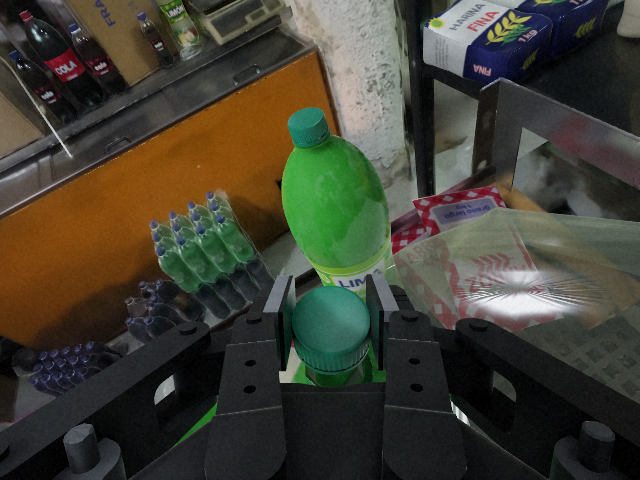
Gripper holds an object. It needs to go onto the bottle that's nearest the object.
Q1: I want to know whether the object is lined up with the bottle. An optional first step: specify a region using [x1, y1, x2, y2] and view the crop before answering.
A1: [270, 280, 410, 420]
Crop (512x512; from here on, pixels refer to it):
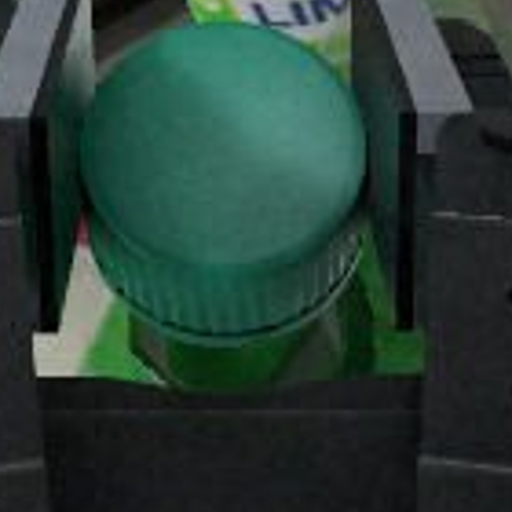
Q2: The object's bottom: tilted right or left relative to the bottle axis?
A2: left
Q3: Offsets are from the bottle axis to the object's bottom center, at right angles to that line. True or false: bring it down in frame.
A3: True
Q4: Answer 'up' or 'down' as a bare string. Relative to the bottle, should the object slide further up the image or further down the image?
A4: down
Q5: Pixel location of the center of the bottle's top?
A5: [222, 295]
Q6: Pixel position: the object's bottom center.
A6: [225, 208]
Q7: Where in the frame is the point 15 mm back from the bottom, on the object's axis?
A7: [222, 143]
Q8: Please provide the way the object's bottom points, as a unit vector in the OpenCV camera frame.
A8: [0.04, 0.65, 0.76]
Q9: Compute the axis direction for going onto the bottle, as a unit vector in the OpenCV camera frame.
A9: [0.27, 0.61, 0.75]
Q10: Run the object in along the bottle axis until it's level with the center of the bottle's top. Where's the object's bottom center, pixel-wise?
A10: [262, 272]
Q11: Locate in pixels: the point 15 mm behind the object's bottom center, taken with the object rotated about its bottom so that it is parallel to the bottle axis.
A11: [190, 149]
